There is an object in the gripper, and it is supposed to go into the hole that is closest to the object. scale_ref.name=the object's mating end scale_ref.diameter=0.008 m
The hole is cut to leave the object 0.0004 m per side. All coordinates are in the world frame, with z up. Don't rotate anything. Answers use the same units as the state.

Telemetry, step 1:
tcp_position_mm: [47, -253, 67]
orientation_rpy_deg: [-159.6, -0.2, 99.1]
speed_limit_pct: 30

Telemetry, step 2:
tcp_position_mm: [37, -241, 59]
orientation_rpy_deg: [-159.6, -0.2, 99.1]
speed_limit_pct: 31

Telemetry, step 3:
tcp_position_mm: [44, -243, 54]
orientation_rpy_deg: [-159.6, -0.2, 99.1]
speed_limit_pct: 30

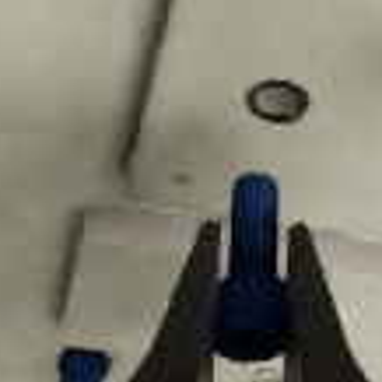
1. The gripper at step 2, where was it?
[37, -241, 59]
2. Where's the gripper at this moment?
[44, -243, 54]
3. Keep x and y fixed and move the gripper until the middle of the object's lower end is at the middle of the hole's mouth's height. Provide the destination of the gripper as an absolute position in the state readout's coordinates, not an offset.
[44, -243, 31]
